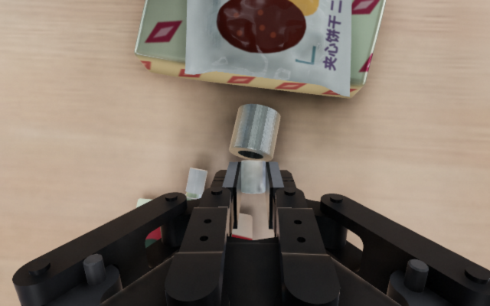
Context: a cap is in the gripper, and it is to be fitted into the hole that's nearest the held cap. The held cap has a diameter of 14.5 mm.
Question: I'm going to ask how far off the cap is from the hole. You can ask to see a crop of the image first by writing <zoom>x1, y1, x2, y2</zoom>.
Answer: <zoom>210, 120, 310, 220</zoom>
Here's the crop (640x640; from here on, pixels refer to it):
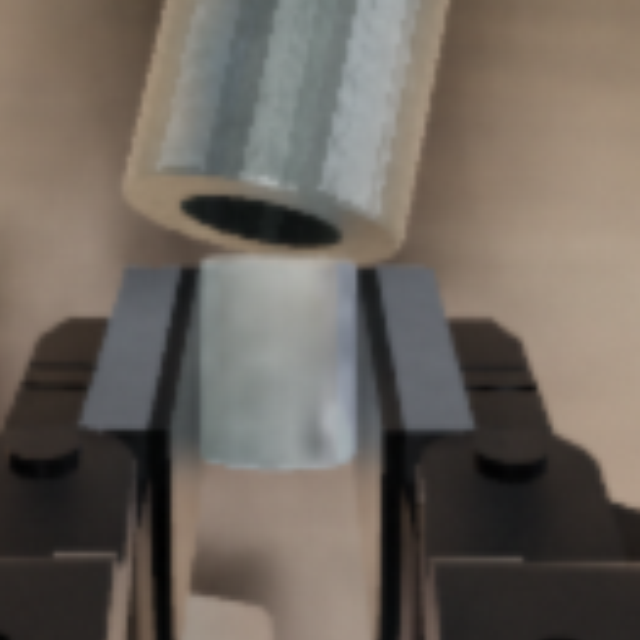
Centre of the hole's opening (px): (260,222)
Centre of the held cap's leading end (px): (277,257)
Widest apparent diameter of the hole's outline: 166 px
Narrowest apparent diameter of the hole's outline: 41 px
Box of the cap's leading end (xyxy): [198, 255, 356, 260]
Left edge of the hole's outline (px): (179,205)
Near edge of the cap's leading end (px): (282,260)
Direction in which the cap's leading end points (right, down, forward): [0.01, -1.00, 0.00]
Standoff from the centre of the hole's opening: 3.4 mm
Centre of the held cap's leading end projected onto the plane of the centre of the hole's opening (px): (285,222)
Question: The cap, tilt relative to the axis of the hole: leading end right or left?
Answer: Left
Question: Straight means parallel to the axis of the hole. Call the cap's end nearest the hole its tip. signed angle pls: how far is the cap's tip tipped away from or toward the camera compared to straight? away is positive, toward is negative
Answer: -15°
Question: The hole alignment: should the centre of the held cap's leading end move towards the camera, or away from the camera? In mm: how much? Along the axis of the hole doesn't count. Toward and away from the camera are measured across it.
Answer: 1.7 mm away
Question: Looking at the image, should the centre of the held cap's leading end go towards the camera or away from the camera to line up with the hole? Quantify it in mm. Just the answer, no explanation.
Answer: 1.7 mm away
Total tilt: 19 degrees
